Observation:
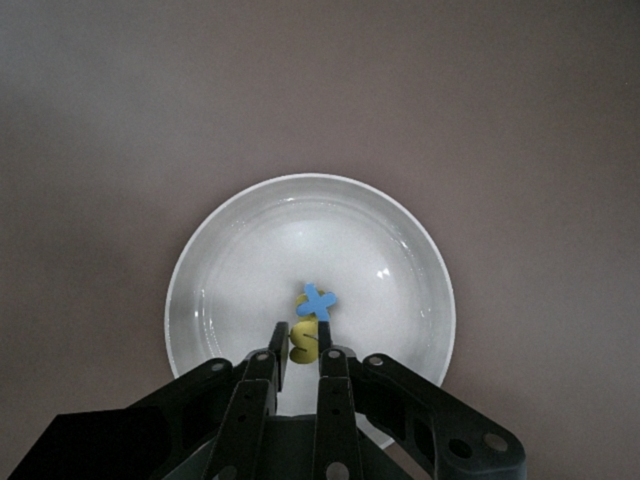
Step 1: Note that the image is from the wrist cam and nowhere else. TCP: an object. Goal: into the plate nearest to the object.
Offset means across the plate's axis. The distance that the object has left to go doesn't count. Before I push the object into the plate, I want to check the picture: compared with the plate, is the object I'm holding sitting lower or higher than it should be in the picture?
lower
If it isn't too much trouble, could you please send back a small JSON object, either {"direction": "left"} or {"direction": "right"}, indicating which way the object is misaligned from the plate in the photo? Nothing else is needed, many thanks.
{"direction": "left"}
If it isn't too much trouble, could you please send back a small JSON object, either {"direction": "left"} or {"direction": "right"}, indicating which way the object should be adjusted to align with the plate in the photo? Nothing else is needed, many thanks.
{"direction": "right"}
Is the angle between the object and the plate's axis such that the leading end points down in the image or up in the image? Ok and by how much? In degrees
Down, 11°
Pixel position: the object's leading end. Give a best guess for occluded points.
(305, 341)
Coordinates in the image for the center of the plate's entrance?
(312, 314)
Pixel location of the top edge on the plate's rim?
(313, 177)
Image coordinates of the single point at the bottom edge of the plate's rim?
(312, 465)
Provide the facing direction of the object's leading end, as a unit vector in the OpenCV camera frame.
[-0.01, 0.28, 0.96]
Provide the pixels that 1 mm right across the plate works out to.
1.5
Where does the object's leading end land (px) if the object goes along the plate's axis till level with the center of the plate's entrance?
(306, 338)
